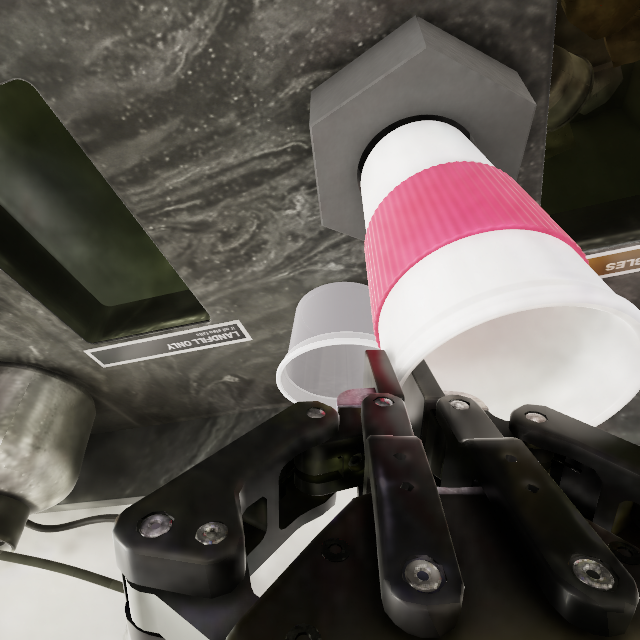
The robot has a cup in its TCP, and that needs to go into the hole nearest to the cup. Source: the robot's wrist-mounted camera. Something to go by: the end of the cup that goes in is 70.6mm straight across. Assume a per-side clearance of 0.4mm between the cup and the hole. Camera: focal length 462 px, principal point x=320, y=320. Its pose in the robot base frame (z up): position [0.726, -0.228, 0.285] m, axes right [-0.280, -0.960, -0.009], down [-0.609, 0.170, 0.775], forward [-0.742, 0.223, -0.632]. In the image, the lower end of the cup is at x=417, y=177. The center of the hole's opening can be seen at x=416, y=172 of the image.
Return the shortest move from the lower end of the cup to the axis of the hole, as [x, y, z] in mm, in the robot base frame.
[-0.3, -0.4, 0.0]
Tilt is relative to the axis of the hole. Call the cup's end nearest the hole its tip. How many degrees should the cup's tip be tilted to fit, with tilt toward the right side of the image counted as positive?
6°
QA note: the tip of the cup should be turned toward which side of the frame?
Right
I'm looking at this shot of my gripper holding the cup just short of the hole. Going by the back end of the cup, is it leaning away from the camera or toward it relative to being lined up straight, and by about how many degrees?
Toward the camera, 5°
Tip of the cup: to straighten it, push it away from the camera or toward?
Toward
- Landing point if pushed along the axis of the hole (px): x=416, y=172
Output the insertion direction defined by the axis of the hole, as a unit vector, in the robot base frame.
[0.00, 0.00, -1.00]
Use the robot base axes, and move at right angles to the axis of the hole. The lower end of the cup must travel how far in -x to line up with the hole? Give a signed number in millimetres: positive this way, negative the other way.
+0.3
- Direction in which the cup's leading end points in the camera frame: [-0.06, -0.69, 0.72]
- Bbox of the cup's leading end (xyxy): [360, 119, 474, 225]
